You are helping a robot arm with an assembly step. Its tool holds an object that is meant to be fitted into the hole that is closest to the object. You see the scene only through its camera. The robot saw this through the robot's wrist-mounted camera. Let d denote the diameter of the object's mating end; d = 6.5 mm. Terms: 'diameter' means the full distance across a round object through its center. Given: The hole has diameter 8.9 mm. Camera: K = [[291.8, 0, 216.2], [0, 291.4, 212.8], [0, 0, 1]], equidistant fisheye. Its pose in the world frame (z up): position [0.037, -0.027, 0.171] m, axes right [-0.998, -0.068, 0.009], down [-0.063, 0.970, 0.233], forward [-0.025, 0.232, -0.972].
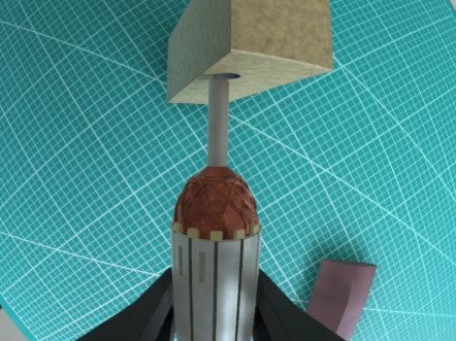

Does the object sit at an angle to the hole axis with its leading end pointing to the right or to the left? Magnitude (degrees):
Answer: 0°

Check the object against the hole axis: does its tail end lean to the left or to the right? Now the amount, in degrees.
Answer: 0°

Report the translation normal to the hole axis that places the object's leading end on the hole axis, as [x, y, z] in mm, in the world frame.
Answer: [-2.6, -0.1, -2.0]

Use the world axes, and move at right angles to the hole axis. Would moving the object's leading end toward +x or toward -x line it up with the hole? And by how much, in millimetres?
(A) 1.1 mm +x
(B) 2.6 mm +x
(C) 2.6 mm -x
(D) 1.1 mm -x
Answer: C

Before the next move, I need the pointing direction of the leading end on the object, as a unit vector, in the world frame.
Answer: [0.05, -1.00, 0.05]

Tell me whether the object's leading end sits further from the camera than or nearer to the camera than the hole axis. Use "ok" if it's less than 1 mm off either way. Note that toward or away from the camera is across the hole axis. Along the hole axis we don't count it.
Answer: Nearer

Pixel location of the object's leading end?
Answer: [219, 78]

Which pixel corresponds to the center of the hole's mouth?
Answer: [227, 76]

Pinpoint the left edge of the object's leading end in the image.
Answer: [208, 78]

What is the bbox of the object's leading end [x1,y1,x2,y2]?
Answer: [208, 77, 229, 80]

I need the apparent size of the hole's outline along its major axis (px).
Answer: 27 px

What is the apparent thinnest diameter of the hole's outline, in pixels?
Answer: 6 px

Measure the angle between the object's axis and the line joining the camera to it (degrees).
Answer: 80°

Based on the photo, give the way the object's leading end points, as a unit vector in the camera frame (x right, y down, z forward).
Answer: [0.02, -0.96, -0.28]

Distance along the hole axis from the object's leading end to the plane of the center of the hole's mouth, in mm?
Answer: 1.5 mm

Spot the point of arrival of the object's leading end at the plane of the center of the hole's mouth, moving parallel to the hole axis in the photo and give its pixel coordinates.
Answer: [219, 74]

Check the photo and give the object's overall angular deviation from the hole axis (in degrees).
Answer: 3°
